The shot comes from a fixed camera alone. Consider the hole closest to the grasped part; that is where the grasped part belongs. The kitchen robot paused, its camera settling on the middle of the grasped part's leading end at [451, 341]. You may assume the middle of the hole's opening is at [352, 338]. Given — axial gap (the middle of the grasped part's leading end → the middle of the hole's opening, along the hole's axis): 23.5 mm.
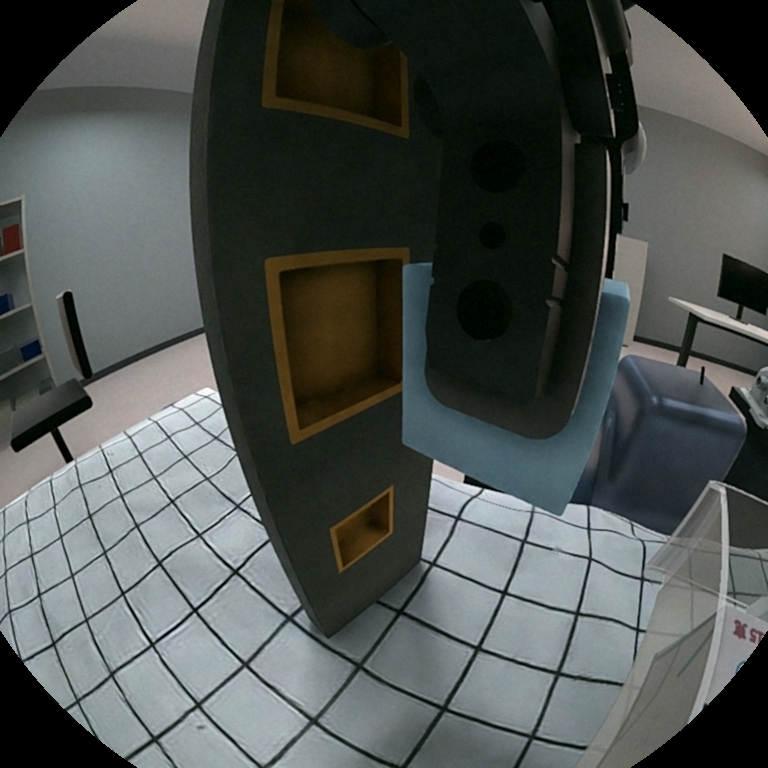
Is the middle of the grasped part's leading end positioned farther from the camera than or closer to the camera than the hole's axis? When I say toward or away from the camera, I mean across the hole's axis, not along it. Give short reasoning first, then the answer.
Leading end at [451, 341], hole at [352, 338]
Gap along the axis ≈ 23.5 mm
Pushed straight in, it lands at [377, 322]
Its miss has a component of 19.7 px farther from the camera
Scale that way ≈ 2.74 px/mm
Offset = 19.7 / 2.74 = 7.2 mm
Answer: Farther
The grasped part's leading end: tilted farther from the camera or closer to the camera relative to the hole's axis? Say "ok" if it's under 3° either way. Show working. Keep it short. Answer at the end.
If it were straight, the grasped part would be seen about 60° from end-on
It's seen about 62° from end-on
Its tail end leans 62 - 60 = 2° farther from the camera, so its leading end points closer to the camera
Answer: ok
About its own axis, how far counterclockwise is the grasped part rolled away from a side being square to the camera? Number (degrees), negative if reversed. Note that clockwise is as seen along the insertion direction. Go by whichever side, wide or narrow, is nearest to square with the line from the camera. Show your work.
Across its leading end, its midline runs from [446, 411] to [454, 260]
Square to the camera, that would run from [432, 418] to [468, 265]
So it's rolled about 20° counterclockwise
Answer: 20
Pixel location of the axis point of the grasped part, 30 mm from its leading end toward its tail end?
[584, 378]
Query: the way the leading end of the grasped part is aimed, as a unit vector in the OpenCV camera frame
[-0.74, -0.28, 0.62]
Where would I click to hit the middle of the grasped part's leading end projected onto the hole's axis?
[427, 362]
